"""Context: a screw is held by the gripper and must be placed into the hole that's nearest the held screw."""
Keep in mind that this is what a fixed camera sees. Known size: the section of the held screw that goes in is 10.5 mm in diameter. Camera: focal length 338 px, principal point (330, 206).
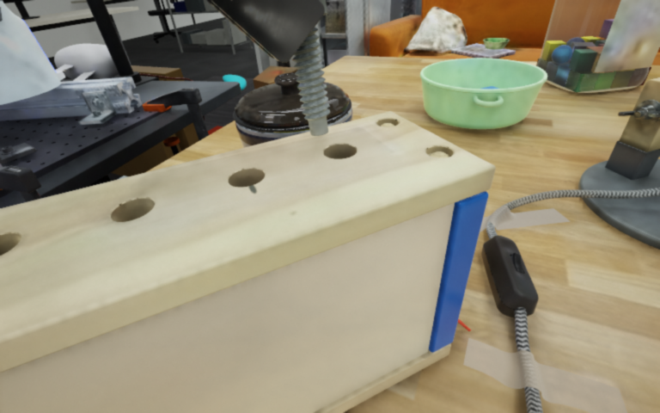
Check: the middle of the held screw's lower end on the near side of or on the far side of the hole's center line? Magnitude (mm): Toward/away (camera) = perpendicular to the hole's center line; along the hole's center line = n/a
0.5 mm to the far side
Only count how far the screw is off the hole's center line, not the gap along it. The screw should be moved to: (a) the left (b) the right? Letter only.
b
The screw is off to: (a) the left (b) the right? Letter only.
a
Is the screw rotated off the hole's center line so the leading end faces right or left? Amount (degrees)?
4° right
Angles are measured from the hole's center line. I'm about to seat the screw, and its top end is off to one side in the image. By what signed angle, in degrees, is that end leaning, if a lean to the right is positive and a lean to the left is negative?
-4°
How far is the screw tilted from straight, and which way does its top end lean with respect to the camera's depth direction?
7 degrees, top end away from the camera
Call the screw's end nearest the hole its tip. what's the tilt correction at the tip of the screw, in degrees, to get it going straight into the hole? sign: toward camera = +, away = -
-7°
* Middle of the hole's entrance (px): (340, 150)
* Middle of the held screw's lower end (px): (319, 133)
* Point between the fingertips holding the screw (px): (296, 37)
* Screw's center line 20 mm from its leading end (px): (311, 82)
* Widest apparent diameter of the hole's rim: 33 px
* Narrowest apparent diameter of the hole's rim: 15 px
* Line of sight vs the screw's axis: 74°
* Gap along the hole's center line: 8.2 mm
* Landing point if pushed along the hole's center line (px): (321, 151)
